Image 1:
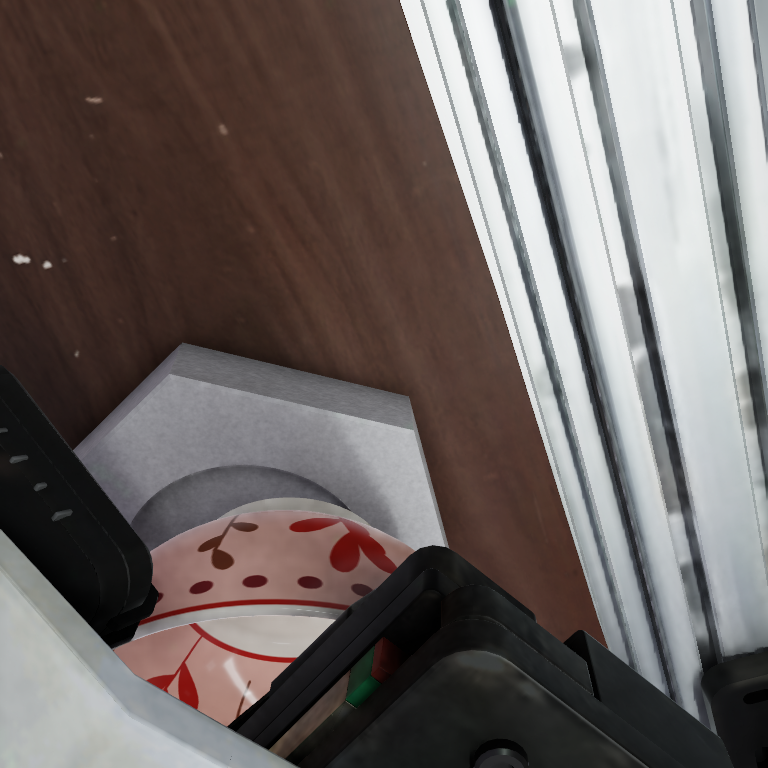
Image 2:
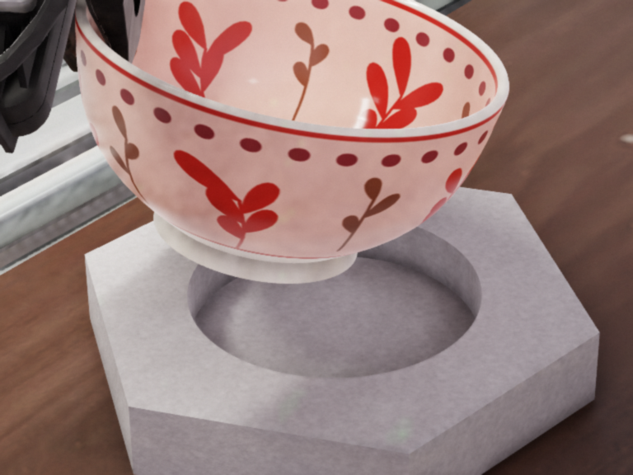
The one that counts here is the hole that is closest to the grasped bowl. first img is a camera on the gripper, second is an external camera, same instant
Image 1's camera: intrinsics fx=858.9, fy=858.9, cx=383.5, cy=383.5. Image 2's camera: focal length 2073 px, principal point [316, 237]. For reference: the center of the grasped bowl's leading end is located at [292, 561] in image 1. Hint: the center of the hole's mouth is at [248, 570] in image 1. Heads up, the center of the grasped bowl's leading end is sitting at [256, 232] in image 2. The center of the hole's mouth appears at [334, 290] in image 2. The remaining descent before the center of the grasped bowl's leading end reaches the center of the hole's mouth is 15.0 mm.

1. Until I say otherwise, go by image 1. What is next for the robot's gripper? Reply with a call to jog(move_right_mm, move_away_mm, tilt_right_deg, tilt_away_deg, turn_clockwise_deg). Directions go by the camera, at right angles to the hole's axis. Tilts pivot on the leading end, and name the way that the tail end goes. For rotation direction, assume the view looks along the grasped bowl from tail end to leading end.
jog(-13.0, 17.3, -1, -13, 0)
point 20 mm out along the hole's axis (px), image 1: [241, 614]
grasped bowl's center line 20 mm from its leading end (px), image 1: [289, 619]
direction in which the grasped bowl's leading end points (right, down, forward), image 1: [-0.03, -0.64, 0.77]
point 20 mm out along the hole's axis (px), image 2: [334, 227]
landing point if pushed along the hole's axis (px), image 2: [257, 279]
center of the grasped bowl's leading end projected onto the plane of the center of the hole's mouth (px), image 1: [295, 530]
